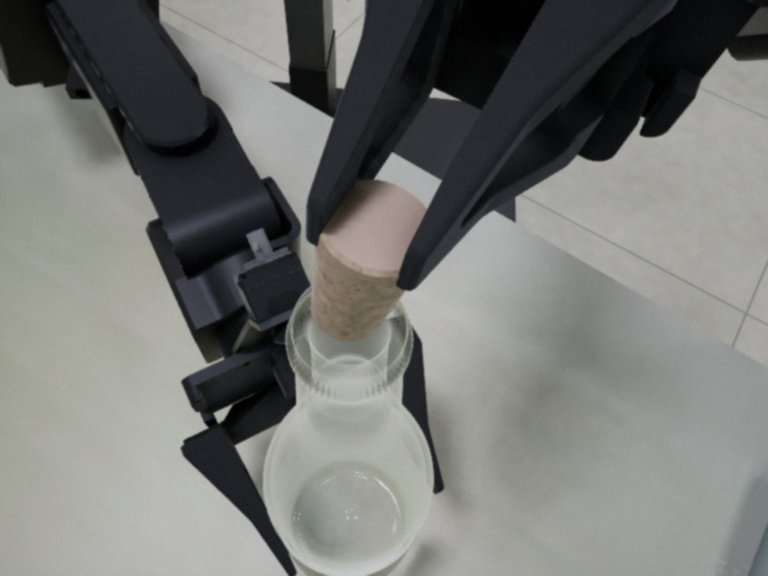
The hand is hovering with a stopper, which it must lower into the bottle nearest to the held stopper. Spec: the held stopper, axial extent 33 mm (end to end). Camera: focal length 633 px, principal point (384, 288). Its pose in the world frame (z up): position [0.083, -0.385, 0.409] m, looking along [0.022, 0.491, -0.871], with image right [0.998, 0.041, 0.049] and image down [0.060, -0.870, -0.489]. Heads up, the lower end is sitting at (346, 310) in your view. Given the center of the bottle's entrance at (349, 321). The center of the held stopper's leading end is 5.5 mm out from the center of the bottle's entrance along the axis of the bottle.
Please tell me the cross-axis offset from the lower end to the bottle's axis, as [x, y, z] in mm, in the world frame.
[0.7, 0.1, 0.0]

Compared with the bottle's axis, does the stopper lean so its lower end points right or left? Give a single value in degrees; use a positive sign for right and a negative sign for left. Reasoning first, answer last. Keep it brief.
Lower end at (346, 310)
30 mm back along its center line: (374, 233)
If it were straight, that would be at (346, 237)
The difference has a component of 28.9 px right
At about 5.28 px/mm, that's 28.9 / 5.28 = 5.5 mm
Its top leans asin(5.5 / 30) = 11° that way, so its lower end points left
Answer: -11

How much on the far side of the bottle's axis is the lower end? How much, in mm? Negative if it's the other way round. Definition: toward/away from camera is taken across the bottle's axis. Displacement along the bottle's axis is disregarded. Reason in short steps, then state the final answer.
Lower end at (346, 310), bottle at (349, 321)
Gap along the axis ≈ 5.5 mm
Pushed straight in, it lands at (346, 321)
Its miss has a component of 0.3 px toward the camera
Scale that way ≈ 3.79 px/mm
Offset = 0.3 / 3.79 = 0.1 mm
Answer: -0.1

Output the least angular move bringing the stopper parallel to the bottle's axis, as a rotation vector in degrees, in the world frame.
[3, -10, 0]

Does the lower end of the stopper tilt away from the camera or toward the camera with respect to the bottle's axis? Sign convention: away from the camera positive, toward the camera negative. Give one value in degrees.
-2

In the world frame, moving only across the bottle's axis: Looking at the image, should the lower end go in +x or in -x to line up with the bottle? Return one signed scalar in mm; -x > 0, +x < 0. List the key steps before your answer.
Move right ≈ 0.7 mm, along [1.00, 0.07, 0.00]
Move away from the camera ≈ 0.1 mm, along [-0.07, 1.00, 0.00]
x: 0.7 × 1.0 + 0.1 × -0.07 = 0.7 mm
Answer: -0.7
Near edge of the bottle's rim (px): (349, 364)
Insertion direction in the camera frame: [-0.05, 0.49, 0.87]
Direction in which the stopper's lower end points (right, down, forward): [-0.23, 0.52, 0.82]
